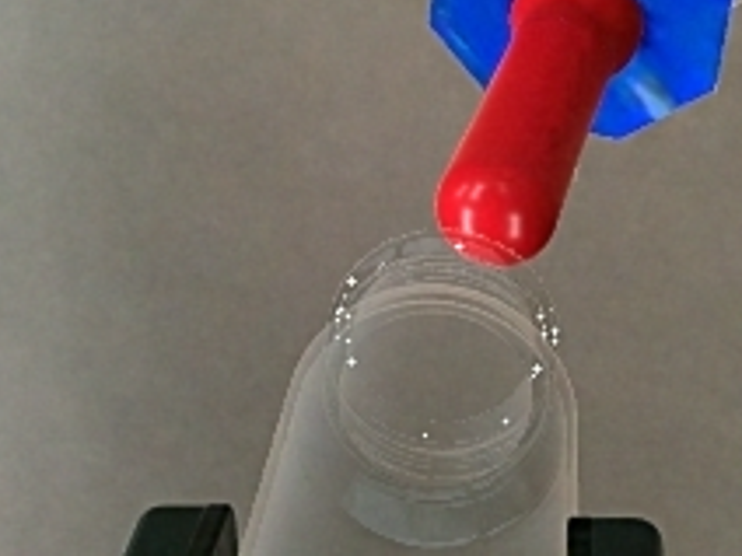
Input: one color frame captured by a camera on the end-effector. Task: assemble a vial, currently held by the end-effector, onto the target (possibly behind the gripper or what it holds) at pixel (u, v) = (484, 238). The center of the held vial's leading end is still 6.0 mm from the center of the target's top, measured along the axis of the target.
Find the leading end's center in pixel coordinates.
(443, 334)
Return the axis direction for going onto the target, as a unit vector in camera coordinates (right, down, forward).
[0.24, -0.46, 0.85]
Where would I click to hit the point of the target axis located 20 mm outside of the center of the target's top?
(427, 371)
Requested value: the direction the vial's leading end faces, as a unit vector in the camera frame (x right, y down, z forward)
[0.02, -0.21, 0.98]
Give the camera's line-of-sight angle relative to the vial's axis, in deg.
25.1°
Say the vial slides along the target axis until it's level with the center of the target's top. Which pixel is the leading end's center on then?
(460, 296)
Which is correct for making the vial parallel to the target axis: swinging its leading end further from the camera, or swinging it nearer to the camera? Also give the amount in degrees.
Nearer, 19.6°
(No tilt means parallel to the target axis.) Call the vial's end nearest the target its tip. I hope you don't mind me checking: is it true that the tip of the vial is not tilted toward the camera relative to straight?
Yes
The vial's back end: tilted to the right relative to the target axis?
Yes
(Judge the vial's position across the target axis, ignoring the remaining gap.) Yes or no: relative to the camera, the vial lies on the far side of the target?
Yes
